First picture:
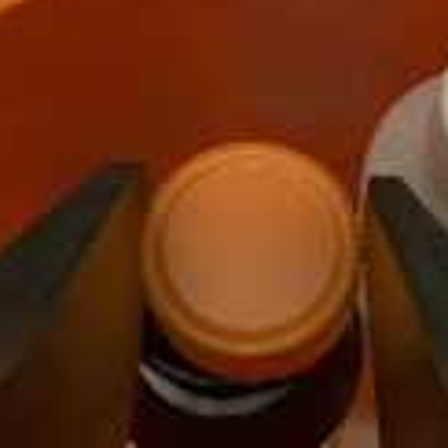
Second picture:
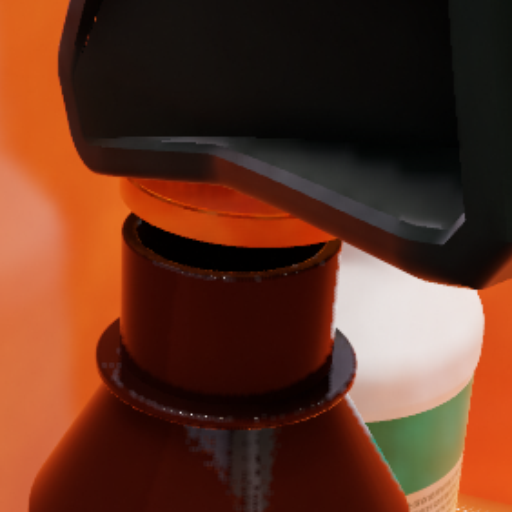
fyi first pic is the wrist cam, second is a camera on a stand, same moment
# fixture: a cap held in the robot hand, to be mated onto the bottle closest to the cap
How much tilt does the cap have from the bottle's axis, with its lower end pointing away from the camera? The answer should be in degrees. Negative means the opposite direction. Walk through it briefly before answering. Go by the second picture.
If it were straight, the cap would be seen about 67° from end-on
It's seen about 66° from end-on
Its tail end leans 67 - 66 = 1° closer to the camera, so its lower end points farther from the camera
=> 1
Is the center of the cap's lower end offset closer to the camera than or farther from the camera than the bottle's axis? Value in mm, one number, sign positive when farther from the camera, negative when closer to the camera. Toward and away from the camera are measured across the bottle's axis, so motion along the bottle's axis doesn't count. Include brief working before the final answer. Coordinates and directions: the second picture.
The second picture: lower end at (250, 191), bottle at (231, 229)
The first picture: lower end at (254, 274), bottle at (217, 299)
Let g be the gap along the axis, d the offset away from the second picture's camera, and s the offset to the right in the second picture
s ≈ 1.8 mm
In the second picture it looks 4.3 mm out along the axis: 0.91 g + 0.41 d = 4.3
In the first picture it looks 5.8 mm across the axis (right is positive): 0.86 d + 0.5 s = 5.8
Solving: g = 2.2 mm, d = 5.7 mm
=> 5.7
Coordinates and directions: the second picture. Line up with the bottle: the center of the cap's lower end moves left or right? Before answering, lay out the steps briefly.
Lower end at (250, 191), bottle at (231, 229)
Gap along the axis ≈ 2.2 mm
Pushed straight on, it lands at (249, 209)
Its miss has a component of 16.4 px right
Scale that way ≈ 9.13 px/mm
Offset = 16.4 / 9.13 = 1.8 mm
=> Left
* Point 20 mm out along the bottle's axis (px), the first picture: (207, 264)
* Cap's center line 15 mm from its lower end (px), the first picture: (250, 248)
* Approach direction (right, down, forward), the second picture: [-0.02, 0.89, 0.47]
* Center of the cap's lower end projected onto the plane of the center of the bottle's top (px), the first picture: (254, 278)
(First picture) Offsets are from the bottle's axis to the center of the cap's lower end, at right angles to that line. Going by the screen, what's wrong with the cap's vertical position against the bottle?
It's high
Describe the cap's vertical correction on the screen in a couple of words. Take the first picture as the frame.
Move it down
